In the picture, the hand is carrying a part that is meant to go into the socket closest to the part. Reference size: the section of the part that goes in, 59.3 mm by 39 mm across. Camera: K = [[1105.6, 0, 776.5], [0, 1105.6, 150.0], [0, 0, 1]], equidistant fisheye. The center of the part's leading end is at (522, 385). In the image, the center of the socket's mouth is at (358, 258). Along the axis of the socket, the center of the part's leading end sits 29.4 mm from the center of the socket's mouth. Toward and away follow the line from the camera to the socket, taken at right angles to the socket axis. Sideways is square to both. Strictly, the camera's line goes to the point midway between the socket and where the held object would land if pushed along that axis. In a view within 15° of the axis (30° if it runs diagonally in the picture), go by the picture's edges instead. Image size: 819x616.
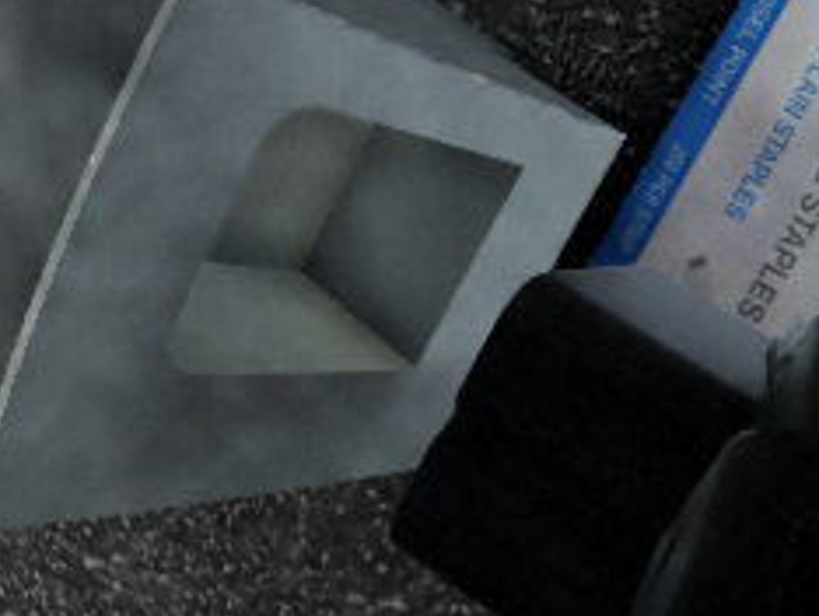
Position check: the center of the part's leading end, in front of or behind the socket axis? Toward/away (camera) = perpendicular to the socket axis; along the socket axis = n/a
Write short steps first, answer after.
Leading end at (522, 385), socket at (358, 258)
Gap along the axis ≈ 29.4 mm
Pushed straight in, it lands at (376, 270)
Its miss has a component of 21.3 px away from the viewer
Scale that way ≈ 3.72 px/mm
Offset = 21.3 / 3.72 = 5.7 mm
=> behind

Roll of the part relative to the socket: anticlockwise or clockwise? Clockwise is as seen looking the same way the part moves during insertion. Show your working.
Across its leading end, its midline runs from (459, 499) to (591, 263)
Matched to the socket, that would run from (460, 498) to (590, 263)
So it's rolled about 2° clockwise
=> clockwise

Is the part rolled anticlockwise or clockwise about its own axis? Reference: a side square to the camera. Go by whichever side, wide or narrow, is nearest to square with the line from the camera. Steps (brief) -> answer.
Across its leading end, its midline runs from (459, 499) to (591, 263)
Square to the camera, that would run from (446, 503) to (599, 267)
So it's rolled about 17° anticlockwise
=> anticlockwise

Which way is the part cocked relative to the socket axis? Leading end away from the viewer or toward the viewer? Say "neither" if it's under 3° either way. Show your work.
If it were straight, the part would be seen about 67° from end-on
It's seen about 77° from end-on
Its rear end leans 77 - 67 = 10° away from the viewer, so its leading end points toward the viewer
=> toward

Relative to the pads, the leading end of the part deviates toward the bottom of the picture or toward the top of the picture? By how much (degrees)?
0°
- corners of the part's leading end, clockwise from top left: (517, 266), (642, 259), (527, 461), (363, 552)
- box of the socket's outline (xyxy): [151, 94, 525, 375]
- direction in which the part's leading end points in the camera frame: [-0.86, -0.50, 0.14]
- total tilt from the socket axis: 11°
